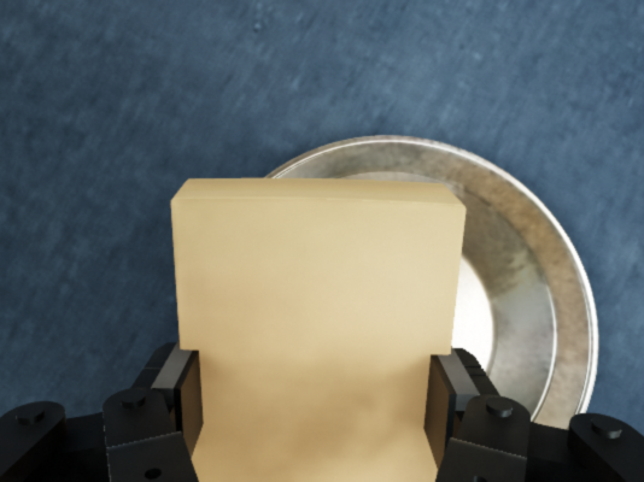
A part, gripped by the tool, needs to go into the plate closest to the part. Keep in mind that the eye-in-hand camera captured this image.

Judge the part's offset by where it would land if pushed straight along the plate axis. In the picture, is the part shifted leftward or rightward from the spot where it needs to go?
It's shifted leftward.
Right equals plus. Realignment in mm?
25.2 mm
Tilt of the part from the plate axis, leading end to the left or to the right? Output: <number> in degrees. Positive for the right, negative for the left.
-1
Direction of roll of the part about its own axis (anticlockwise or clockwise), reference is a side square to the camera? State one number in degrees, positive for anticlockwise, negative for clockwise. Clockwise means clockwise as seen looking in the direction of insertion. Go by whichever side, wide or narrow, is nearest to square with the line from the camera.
0
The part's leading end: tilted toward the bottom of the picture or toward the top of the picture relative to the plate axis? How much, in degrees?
Up, 19°
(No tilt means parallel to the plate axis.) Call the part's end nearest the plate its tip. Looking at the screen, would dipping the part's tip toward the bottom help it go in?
Yes
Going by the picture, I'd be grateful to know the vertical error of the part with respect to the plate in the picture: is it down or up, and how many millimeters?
Up, 0.9 mm
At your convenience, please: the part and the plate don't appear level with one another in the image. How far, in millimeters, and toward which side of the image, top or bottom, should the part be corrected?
Toward the bottom, 0.9 mm
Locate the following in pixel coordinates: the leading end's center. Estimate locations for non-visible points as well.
x=314, y=346
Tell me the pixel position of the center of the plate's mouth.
x=389, y=337
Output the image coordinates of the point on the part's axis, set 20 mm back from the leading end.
x=313, y=384
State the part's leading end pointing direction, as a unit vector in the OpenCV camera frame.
[0.03, -0.31, 0.95]
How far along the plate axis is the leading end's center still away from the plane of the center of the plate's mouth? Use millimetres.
Can't tell exactly from nearly end-on: probably 15 to 35 mm. A side view would help.
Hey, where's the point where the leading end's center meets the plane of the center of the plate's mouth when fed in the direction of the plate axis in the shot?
x=315, y=334
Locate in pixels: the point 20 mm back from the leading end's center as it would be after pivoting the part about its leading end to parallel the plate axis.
x=312, y=360
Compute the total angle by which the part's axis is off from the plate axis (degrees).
19°
